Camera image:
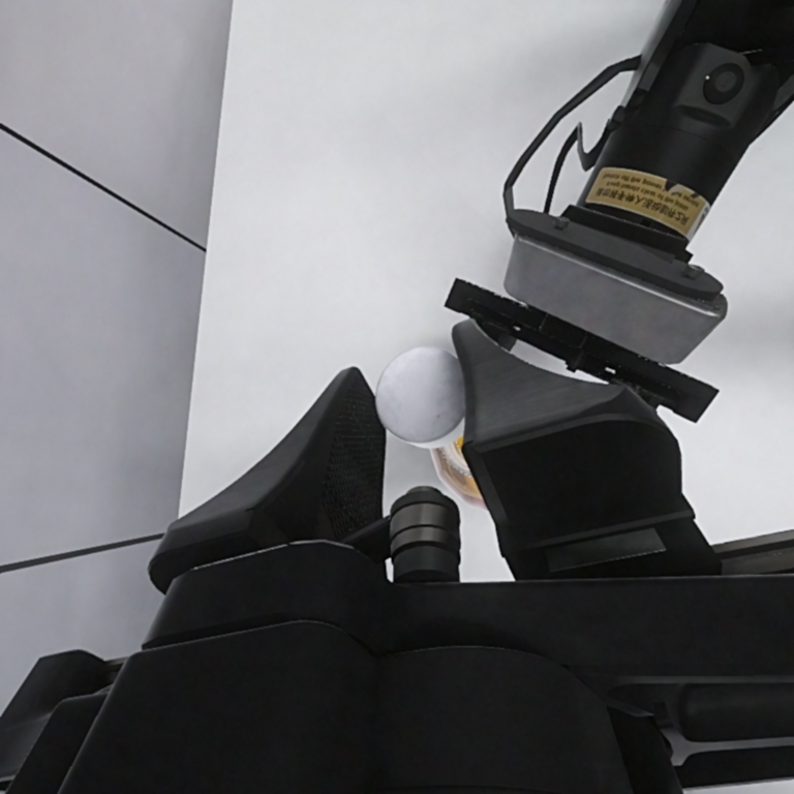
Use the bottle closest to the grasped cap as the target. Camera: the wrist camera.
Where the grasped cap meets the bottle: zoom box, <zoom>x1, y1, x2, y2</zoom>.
<zoom>310, 280, 560, 530</zoom>
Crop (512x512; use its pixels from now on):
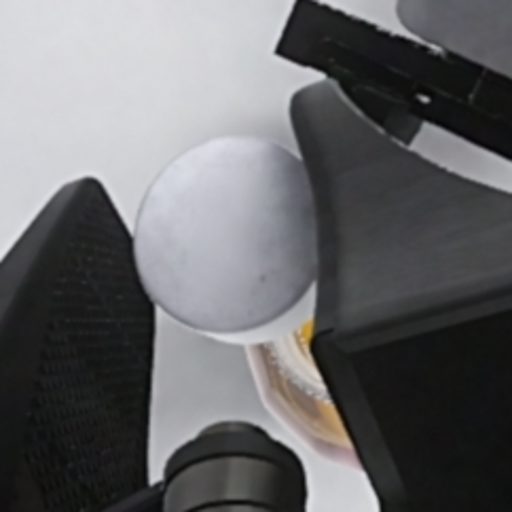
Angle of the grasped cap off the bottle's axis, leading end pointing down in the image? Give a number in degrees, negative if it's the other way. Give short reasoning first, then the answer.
Leading end at [249, 249]
10 mm back along its center line: [229, 234]
If it were straight, that would be at [231, 240]
The difference has a component of 6.7 px up in the image
At about 6.69 px/mm, that's 6.7 / 6.69 = 1.0 mm
Its back end leans asin(1.0 / 10) = 6° that way, so its leading end points down in the image
Answer: +6
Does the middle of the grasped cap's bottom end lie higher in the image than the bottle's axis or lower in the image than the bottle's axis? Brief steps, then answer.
Leading end at [249, 249], bottle at [338, 317]
Gap along the axis ≈ 6.7 mm
Pushed straight on, it lands at [260, 254]
Its miss has a component of 65.5 px up in the image
Scale that way ≈ 6.12 px/mm
Offset = 65.5 / 6.12 = 10.7 mm
Answer: Higher
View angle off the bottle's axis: 9°
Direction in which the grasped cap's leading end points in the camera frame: [0.37, 0.24, 0.90]
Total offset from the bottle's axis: 16.6 mm
